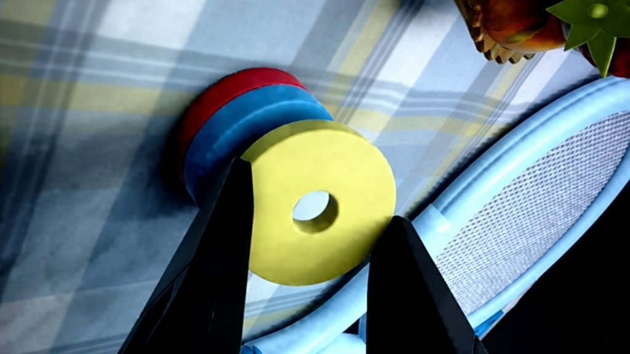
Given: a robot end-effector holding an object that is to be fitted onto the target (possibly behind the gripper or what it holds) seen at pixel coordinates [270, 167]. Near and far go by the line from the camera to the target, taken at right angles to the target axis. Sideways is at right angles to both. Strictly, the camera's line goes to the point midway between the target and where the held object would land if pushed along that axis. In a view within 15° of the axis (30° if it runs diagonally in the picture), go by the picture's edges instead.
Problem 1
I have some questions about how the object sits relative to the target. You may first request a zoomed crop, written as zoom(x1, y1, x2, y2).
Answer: zoom(100, 24, 430, 354)
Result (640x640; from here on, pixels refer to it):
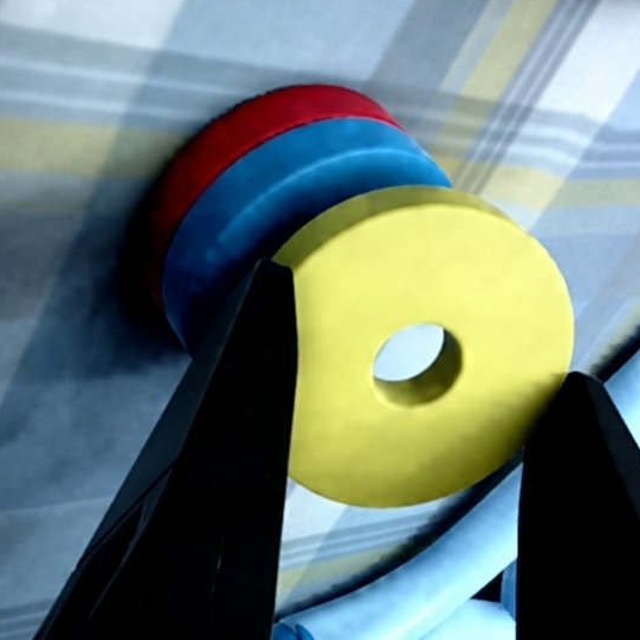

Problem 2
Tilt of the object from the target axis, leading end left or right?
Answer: right

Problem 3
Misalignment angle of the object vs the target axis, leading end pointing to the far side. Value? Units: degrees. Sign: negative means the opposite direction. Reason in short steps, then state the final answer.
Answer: If it were straight, the object would be seen about 58° from end-on
It's seen about 33° from end-on
Its rear end leans 58 - 33 = 25° to the near side, so its leading end points to the far side
So: 25

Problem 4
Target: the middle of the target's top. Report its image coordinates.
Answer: (329, 278)

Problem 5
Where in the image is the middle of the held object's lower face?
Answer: (399, 339)

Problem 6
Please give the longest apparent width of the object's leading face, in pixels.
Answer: 329 px

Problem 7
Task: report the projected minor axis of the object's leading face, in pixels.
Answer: 277 px

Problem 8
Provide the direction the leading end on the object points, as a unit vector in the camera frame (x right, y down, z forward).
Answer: [-0.31, -0.41, 0.86]

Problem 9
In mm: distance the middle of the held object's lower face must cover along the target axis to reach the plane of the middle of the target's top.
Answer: 14.8 mm

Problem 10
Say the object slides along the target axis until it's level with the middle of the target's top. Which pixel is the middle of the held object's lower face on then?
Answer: (344, 269)
